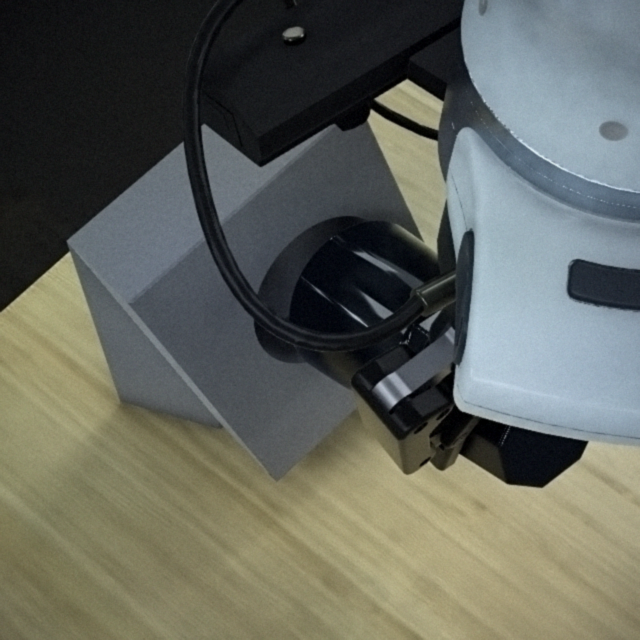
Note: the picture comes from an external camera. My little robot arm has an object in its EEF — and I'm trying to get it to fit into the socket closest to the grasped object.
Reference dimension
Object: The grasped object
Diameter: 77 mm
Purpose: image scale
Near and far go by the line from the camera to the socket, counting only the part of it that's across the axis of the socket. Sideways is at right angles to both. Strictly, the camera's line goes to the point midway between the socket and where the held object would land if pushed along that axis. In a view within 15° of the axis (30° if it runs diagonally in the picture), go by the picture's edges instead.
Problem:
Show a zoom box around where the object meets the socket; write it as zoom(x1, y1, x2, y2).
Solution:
zoom(180, 160, 500, 480)
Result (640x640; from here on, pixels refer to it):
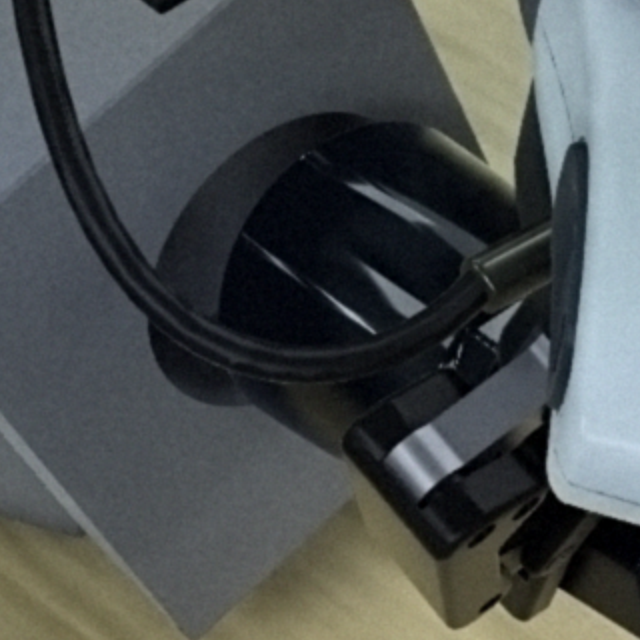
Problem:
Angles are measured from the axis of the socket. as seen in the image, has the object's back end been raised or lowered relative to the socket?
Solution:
it's been raised.
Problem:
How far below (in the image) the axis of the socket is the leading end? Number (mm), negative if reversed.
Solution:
-7.8
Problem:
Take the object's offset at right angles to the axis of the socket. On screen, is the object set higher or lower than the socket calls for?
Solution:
higher
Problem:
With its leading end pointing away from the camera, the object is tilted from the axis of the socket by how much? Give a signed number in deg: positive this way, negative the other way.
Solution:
7
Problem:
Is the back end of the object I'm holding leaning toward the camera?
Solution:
Yes.
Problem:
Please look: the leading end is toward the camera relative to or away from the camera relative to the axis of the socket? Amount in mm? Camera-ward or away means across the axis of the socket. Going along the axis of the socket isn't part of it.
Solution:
Away, 2.8 mm
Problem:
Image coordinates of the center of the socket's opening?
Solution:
(287,263)
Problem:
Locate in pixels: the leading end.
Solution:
(356,275)
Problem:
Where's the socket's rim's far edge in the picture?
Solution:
(369,328)
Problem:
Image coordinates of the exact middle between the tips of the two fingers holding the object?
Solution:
(612,501)
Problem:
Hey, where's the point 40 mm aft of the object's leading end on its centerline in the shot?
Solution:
(460,346)
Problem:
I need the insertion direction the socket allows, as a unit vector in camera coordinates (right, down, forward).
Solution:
[-0.58, -0.49, 0.65]
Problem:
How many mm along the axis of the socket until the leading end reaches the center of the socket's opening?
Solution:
16.6 mm
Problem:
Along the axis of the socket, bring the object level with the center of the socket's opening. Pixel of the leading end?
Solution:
(314,242)
